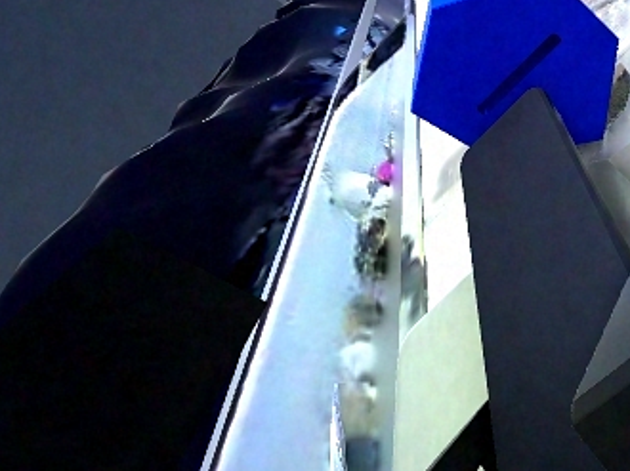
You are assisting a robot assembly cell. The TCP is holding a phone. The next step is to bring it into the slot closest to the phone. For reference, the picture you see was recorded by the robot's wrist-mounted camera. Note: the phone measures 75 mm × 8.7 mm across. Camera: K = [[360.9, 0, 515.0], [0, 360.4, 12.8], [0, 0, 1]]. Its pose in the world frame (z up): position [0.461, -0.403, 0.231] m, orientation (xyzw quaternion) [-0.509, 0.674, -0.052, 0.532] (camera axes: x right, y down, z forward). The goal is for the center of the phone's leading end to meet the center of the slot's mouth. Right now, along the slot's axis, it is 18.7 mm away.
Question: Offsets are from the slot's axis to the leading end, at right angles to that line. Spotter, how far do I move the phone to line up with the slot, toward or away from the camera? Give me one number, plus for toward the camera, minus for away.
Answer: +16.5 mm
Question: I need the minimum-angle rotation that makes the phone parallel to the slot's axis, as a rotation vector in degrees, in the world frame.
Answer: [0, 1, 0]
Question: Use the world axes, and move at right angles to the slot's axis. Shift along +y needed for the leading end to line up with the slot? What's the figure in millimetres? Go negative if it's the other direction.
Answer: -24.5
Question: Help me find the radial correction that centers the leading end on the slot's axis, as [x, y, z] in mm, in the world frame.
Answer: [10.8, -24.5, 4.6]
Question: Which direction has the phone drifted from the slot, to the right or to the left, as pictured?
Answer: It has drifted to the left.
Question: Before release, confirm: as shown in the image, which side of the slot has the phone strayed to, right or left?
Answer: Left
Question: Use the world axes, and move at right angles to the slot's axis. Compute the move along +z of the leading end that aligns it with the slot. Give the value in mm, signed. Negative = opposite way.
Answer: 4.6
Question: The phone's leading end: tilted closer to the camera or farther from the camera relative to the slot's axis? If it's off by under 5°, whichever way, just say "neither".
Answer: neither
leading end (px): [500, 122]
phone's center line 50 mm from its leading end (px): [518, 186]
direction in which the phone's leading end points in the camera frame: [-0.23, -0.40, 0.89]
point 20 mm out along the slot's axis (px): [525, 92]
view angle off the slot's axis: 35°
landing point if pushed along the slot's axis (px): [495, 104]
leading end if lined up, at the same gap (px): [525, 90]
